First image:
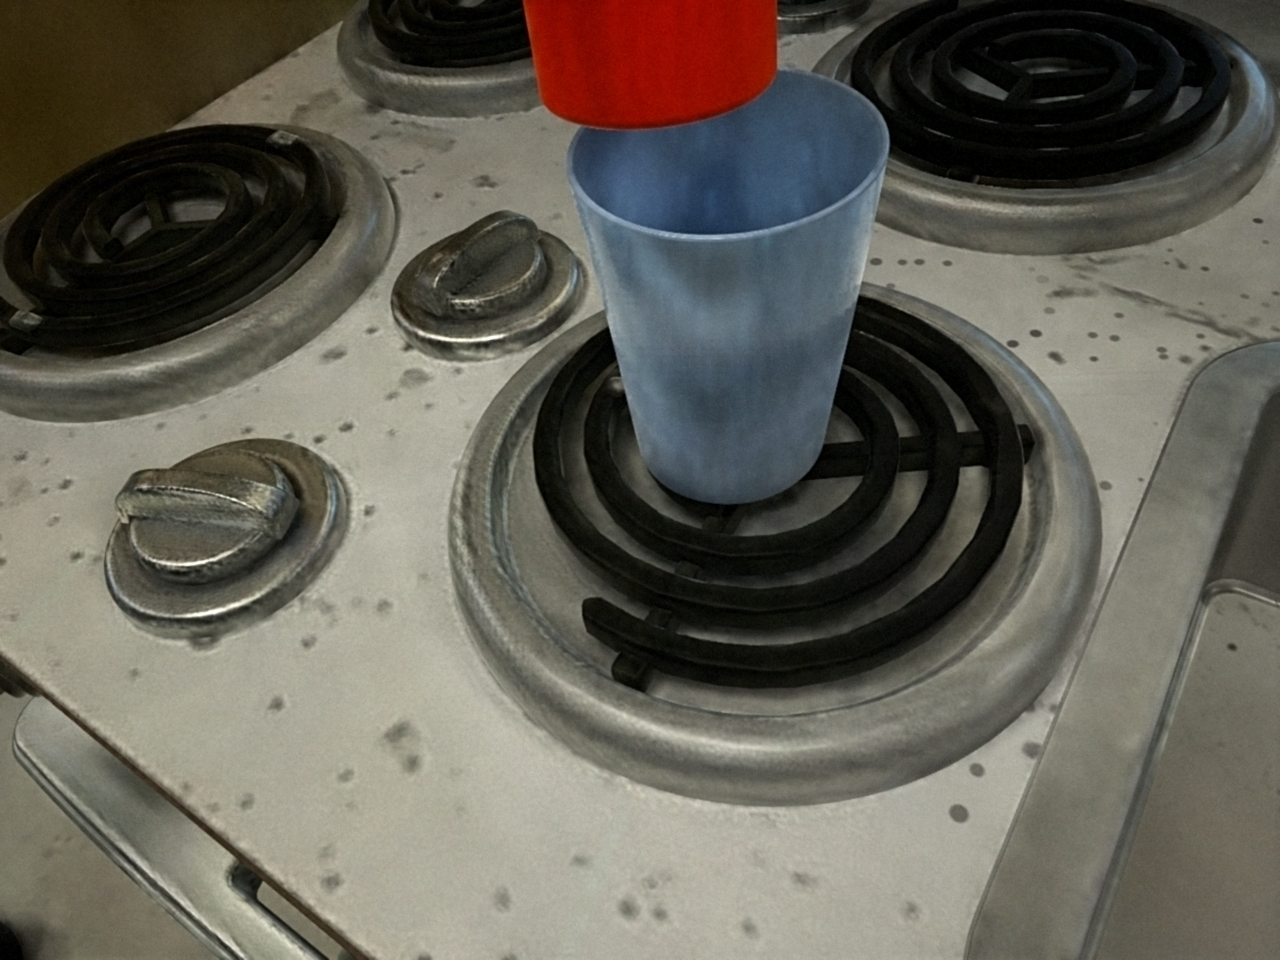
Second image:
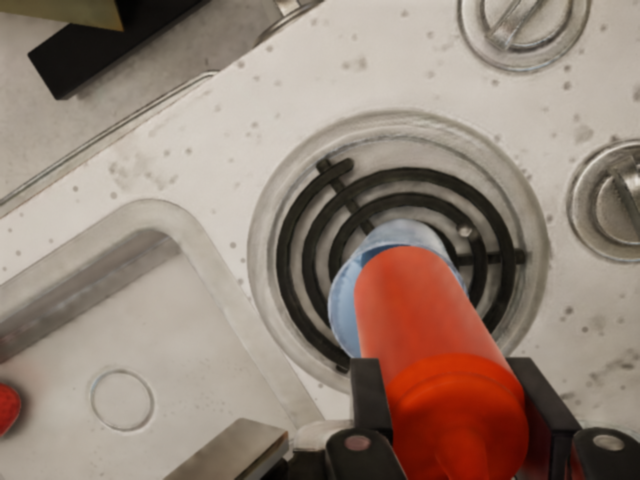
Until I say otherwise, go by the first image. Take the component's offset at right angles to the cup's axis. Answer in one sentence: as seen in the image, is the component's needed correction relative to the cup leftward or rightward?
Its needed correction is rightward.
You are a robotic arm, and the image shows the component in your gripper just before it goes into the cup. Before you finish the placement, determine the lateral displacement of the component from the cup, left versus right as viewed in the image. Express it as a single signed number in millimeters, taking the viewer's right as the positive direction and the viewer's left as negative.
-9 mm
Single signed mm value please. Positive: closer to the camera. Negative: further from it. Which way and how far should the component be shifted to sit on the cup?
-2
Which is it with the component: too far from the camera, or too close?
Too close to the camera, 2 mm.
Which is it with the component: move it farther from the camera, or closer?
Move it farther from the camera, 2 mm.
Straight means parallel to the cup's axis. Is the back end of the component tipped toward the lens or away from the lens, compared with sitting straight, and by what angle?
Away from the lens, 9°
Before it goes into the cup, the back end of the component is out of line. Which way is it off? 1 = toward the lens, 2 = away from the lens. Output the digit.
2
